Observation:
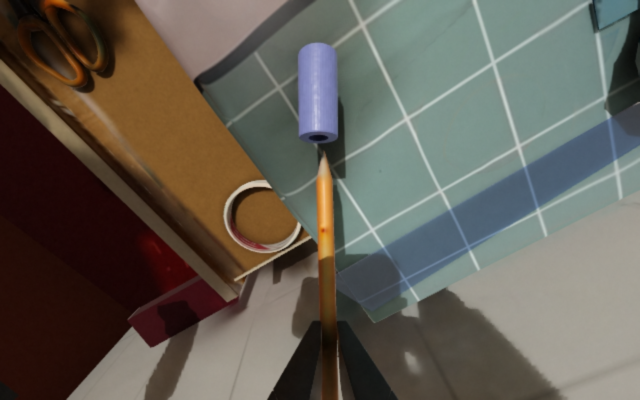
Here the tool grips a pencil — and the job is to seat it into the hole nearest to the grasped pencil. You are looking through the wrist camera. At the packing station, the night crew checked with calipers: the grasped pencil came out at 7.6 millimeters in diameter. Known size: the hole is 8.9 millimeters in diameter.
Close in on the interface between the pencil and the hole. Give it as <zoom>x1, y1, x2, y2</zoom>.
<zoom>270, 100, 370, 200</zoom>
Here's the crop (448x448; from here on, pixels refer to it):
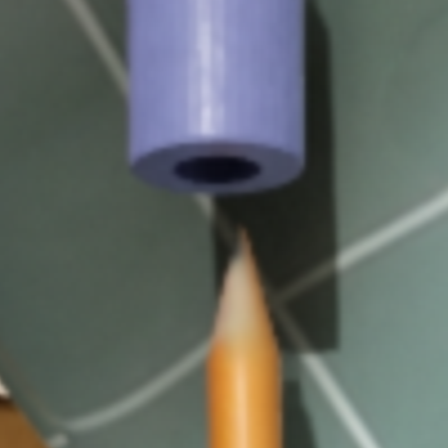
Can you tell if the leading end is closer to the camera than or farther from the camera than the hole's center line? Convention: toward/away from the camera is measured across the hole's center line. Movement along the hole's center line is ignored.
farther
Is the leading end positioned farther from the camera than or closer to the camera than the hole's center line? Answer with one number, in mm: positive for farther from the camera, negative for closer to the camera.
+6
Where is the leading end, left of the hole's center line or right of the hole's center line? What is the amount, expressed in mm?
2 mm right
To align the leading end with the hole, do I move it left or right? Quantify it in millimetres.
2 mm left
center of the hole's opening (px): x=217, y=170
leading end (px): x=240, y=225
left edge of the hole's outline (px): x=172, y=170
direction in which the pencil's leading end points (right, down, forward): [-0.02, -1.00, 0.08]
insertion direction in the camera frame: [-0.01, -1.00, 0.00]
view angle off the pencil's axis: 71.3 degrees
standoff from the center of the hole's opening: 4 mm
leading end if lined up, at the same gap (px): x=217, y=210
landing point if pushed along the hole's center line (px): x=239, y=187
